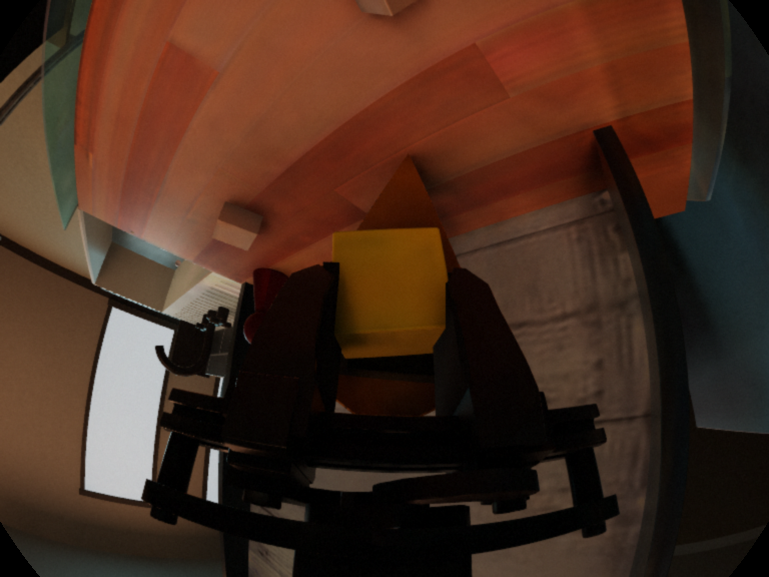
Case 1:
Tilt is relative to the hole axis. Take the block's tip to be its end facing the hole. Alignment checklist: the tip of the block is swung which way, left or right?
left
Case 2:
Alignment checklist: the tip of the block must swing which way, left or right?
right
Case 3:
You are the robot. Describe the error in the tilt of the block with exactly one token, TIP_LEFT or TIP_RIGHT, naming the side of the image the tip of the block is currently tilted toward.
TIP_LEFT
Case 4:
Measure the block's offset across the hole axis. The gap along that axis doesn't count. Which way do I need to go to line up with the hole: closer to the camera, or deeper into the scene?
Closer to the camera.
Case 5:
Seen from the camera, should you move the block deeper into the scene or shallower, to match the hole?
Shallower
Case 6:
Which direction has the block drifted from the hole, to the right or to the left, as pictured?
It has drifted to the left.
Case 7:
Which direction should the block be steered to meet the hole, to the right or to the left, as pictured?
It should be steered to the right.
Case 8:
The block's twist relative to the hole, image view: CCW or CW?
CCW
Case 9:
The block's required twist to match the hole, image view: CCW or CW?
CW
